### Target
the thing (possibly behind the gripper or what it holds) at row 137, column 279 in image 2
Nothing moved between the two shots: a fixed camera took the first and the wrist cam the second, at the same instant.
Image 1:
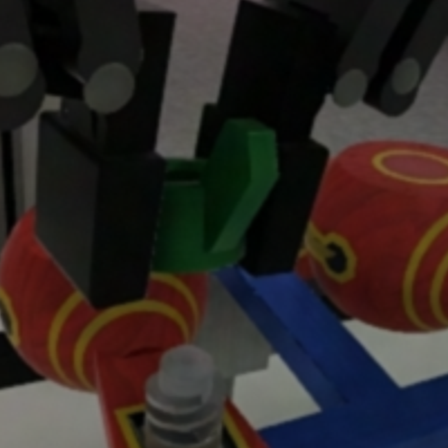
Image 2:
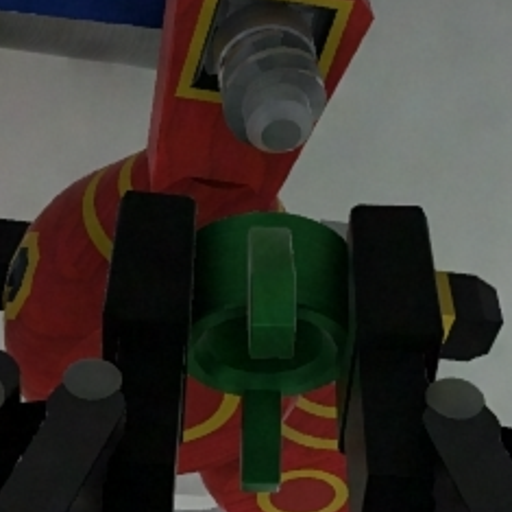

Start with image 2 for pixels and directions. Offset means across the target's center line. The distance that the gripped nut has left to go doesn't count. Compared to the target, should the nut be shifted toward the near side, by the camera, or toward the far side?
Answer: Toward the near side, 6.8 mm.
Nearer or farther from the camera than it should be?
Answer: farther
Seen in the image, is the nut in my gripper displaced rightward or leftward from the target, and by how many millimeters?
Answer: Leftward, 3.1 mm
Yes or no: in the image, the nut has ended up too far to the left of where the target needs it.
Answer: Yes
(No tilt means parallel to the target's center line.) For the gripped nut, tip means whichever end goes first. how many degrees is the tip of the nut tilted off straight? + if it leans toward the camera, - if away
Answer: +10°
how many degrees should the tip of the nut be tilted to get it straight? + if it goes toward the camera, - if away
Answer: -10°
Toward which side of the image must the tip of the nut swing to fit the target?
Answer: Left
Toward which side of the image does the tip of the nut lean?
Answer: Right
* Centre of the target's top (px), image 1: [187, 353]
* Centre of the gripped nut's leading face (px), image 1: [174, 253]
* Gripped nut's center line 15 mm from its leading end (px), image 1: [176, 138]
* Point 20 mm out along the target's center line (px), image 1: [197, 213]
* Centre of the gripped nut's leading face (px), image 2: [265, 260]
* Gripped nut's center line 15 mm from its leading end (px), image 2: [265, 388]
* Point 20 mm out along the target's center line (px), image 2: [299, 274]
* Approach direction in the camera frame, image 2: [-0.06, -0.71, 0.71]
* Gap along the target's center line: 10.7 mm
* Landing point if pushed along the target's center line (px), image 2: [256, 189]
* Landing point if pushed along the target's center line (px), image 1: [171, 321]
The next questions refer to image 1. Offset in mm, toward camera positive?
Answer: -7.1 mm
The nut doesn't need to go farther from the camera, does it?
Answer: No, it doesn't.
